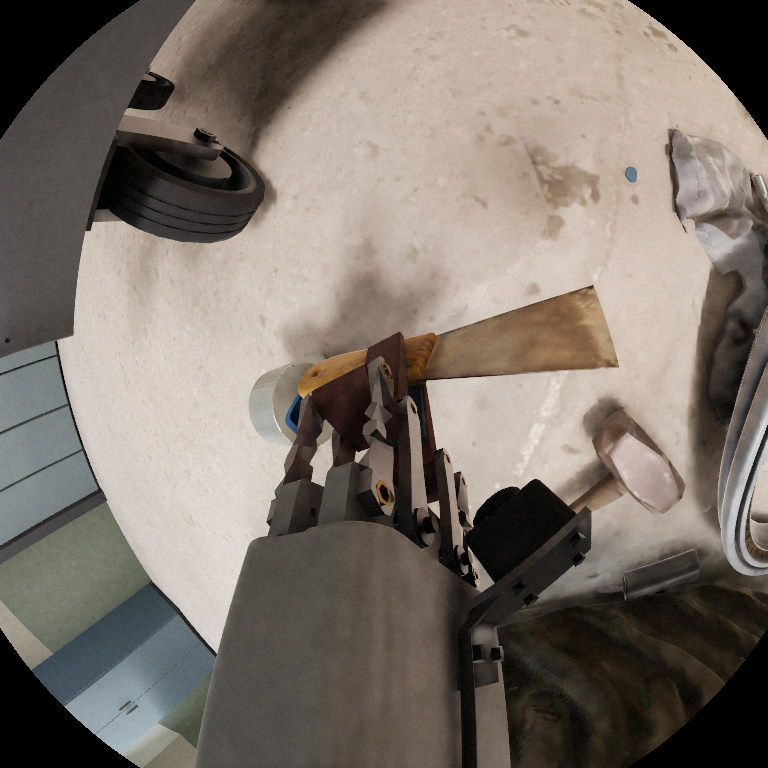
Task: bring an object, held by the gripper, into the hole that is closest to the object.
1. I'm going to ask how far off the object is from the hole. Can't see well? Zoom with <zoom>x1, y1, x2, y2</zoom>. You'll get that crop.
<zoom>200, 250, 480, 530</zoom>
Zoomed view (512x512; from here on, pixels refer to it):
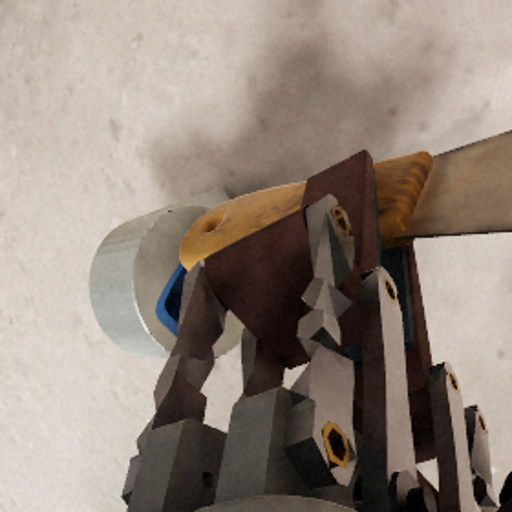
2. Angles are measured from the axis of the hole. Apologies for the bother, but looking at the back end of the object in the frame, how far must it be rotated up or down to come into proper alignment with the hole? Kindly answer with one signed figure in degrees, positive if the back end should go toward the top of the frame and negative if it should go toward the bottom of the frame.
-3°
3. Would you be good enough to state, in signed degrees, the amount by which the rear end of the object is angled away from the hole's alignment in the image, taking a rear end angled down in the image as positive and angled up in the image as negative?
-3°
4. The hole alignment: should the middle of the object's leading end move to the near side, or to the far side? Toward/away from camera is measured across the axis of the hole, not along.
Far side
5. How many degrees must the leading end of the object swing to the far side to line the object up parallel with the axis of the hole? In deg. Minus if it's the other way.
+3
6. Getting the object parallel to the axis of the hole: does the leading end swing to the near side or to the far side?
Far side
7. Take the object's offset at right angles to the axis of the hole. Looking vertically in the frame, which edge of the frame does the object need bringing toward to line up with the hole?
The bottom edge
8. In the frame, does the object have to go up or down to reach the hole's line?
It has to go down in the frame.
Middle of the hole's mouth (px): (201, 282)
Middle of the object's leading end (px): (199, 245)
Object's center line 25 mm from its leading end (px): (241, 235)
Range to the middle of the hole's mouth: 23.3 cm
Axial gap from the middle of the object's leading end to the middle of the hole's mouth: 0.0069 m
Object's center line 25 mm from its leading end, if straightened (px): (239, 238)
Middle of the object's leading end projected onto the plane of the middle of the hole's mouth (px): (189, 247)
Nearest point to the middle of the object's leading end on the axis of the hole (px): (211, 281)
